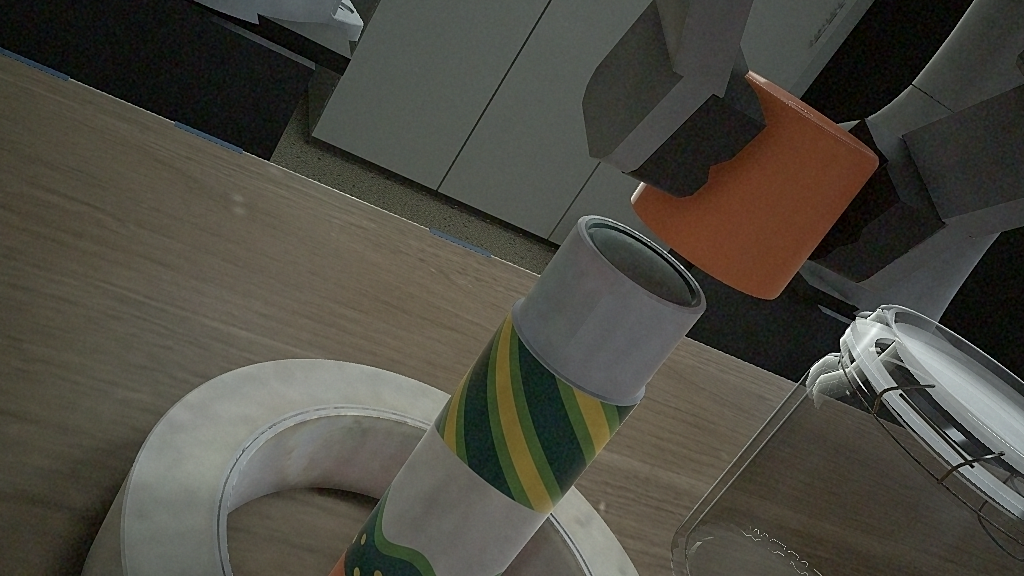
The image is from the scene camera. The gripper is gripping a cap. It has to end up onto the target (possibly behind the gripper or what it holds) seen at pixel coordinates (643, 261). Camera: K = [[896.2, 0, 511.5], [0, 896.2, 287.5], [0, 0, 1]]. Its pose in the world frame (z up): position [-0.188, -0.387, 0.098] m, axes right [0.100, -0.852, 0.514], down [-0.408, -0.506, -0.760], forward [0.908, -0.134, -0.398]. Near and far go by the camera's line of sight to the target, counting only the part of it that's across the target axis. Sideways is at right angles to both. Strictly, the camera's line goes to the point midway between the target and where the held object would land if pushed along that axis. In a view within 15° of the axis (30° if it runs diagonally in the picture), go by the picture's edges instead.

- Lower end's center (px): [704, 245]
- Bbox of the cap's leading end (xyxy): [630, 194, 778, 299]
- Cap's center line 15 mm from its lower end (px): [763, 162]
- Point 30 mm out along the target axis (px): [762, 101]
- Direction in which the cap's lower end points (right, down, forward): [-0.50, 0.78, 0.38]
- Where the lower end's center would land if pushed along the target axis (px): [672, 285]
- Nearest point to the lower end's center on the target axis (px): [674, 220]
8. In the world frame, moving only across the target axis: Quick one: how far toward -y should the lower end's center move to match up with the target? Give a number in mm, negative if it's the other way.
-5.3
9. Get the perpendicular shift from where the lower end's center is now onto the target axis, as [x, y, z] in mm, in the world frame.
[3.0, 5.3, 0.0]
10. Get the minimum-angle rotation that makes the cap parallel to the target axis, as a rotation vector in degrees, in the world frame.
[1, -2, 0]
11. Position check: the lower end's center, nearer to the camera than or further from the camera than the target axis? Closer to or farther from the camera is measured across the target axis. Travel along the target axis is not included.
Nearer
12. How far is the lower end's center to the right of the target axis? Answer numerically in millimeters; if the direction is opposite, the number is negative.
5.9
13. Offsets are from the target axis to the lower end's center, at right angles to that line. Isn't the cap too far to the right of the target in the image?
Yes
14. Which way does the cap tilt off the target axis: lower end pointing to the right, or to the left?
Right
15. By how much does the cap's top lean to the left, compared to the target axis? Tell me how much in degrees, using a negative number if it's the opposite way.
2
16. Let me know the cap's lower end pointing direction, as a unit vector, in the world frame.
[-0.03, -0.02, -1.00]
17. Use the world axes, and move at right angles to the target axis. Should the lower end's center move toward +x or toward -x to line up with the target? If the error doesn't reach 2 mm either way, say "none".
+x
